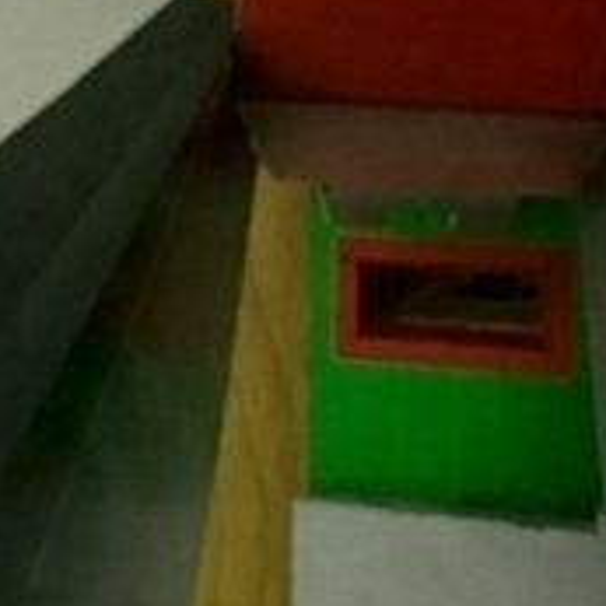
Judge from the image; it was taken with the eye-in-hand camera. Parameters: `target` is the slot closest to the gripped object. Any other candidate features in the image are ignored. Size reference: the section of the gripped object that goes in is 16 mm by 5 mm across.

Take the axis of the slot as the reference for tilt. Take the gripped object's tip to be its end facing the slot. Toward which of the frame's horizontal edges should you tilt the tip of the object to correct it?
Toward the top edge
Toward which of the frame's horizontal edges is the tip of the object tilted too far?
Toward the bottom edge
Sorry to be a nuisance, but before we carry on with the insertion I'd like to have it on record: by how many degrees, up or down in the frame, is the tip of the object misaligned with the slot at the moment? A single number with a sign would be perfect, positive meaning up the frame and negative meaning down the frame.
-19°
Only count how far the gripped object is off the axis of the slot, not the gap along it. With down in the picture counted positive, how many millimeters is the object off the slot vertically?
-9.2 mm
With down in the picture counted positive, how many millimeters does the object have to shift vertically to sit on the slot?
9.2 mm
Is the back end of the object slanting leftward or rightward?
It slants rightward.
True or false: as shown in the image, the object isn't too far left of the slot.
False
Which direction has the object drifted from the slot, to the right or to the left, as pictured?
It has drifted to the left.
